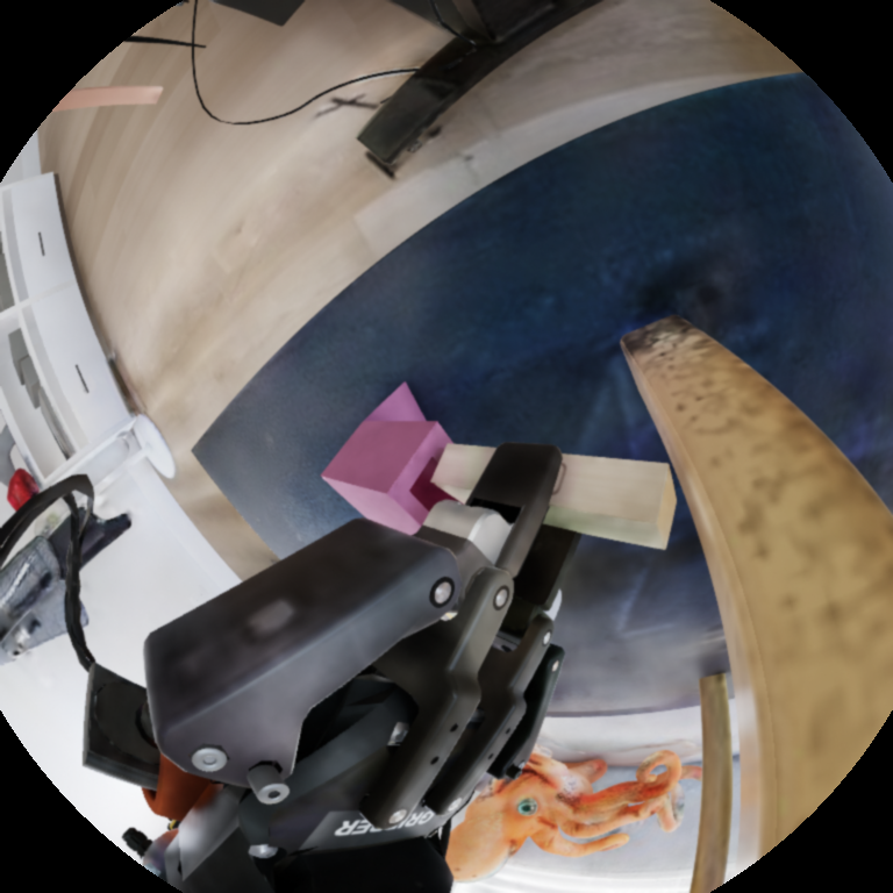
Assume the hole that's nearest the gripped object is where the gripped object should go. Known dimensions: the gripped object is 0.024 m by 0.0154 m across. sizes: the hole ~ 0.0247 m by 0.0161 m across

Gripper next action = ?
Twist the gripped object 12° clockwise, as seen from its rear end. Shift the gripped object 7.4 mm down in the image and 2.7 mm closer to the camera. Then guide it straight in.

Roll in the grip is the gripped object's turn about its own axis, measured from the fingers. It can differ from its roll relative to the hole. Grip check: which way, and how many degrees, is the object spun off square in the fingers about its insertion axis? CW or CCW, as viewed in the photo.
CCW 12°

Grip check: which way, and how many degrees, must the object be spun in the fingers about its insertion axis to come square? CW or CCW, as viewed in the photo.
CW 12°

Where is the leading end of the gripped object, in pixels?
(458, 476)

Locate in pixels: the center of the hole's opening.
(438, 493)

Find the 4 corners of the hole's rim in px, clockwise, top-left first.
(432, 456), (463, 495), (444, 527), (409, 490)

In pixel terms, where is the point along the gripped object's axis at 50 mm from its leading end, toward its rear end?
(582, 497)

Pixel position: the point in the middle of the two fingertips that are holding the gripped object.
(548, 479)

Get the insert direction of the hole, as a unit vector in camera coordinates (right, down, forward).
[-0.72, -0.05, 0.70]

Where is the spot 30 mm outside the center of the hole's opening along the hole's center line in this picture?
(503, 506)

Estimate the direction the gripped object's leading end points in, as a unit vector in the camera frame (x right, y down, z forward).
[-0.69, -0.07, 0.72]

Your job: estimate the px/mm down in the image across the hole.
2.6

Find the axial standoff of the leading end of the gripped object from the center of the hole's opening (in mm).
6.0 mm

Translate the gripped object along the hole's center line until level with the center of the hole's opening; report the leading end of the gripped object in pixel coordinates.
(446, 475)

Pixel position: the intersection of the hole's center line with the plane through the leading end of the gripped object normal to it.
(450, 495)

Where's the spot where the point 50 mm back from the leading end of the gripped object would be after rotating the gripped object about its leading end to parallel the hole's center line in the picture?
(585, 494)
